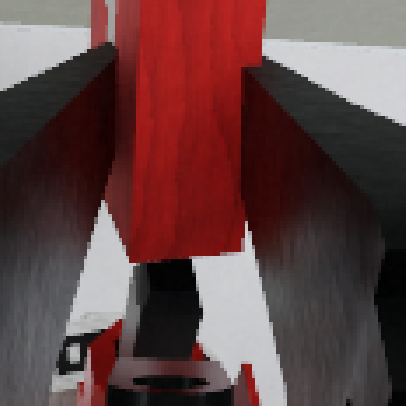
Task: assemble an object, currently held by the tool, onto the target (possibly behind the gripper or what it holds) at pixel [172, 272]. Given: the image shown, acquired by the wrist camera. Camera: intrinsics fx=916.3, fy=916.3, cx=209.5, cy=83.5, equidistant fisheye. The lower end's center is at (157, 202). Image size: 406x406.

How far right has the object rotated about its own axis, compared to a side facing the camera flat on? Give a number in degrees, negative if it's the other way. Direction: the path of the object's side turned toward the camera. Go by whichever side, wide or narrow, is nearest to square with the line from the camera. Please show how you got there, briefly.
Across its lower end, its midline runs from (105, 206) to (208, 199)
Square to the camera, that would run from (105, 199) to (210, 205)
So it's rolled about 15° right
Answer: 15
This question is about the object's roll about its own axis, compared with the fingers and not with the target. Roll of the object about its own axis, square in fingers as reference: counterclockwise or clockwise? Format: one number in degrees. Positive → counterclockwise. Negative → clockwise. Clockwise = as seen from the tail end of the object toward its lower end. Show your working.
Across its lower end, its midline runs from (105, 206) to (208, 199)
Square in the fingers, that would run from (105, 199) to (210, 205)
So it's rolled about 15° counterclockwise
Answer: 15
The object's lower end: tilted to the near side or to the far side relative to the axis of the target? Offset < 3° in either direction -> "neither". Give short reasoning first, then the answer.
If it were straight, the object would be seen about 46° from end-on
It's seen about 63° from end-on
Its tail end leans 63 - 46 = 17° to the far side, so its lower end points to the near side
Answer: near side
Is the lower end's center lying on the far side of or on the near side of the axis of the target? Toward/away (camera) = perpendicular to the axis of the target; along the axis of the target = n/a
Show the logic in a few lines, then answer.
Lower end at (157, 202), target at (172, 272)
Gap along the axis ≈ 11.9 mm
Pushed straight on, it lands at (149, 247)
Its miss has a component of 19.5 px to the far side
Scale that way ≈ 3.91 px/mm
Offset = 19.5 / 3.91 = 5.0 mm
Answer: far side
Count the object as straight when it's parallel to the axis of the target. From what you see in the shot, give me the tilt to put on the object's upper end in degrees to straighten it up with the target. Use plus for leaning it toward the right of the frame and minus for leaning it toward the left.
7°
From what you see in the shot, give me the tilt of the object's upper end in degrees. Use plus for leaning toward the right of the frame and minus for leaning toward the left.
-7°
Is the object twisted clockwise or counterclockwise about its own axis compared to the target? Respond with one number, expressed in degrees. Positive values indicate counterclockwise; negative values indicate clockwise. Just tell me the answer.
10
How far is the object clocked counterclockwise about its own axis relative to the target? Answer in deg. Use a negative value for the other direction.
10
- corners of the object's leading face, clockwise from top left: (86, 159), (179, 154), (243, 253), (130, 263)
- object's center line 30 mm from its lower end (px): (166, 42)
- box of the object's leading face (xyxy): [86, 154, 243, 263]
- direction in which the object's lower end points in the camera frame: [-0.07, 0.94, 0.33]
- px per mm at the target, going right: 5.4
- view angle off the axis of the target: 42°
